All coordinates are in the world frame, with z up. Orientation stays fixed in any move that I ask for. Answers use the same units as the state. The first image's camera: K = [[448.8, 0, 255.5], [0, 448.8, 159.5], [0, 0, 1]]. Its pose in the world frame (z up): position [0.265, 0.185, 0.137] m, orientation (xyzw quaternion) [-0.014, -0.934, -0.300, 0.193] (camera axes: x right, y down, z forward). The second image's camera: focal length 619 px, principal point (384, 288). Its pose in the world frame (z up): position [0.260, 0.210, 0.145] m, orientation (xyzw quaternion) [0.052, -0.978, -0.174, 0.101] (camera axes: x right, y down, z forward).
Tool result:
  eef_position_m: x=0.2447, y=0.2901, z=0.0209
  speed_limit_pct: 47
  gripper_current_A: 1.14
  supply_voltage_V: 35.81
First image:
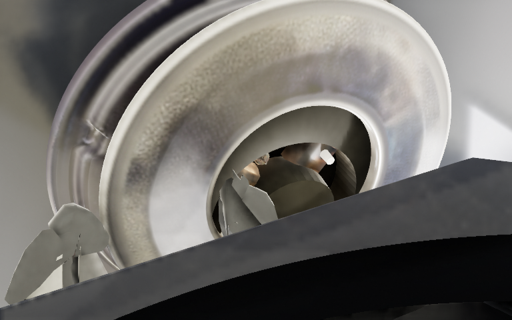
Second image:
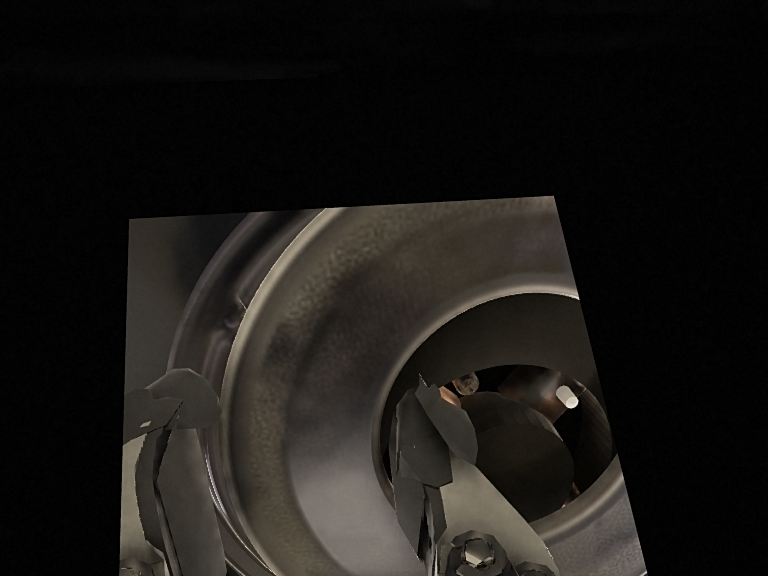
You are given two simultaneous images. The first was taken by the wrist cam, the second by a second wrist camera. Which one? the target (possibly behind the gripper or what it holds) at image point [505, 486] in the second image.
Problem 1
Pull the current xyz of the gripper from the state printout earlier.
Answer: x=0.2447, y=0.2901, z=0.0209
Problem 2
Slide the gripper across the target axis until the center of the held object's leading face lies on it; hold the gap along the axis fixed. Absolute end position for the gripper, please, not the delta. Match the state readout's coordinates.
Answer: x=0.2370, y=0.3174, z=0.0209
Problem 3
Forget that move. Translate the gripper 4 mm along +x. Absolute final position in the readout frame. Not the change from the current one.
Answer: x=0.2487, y=0.2901, z=0.0209
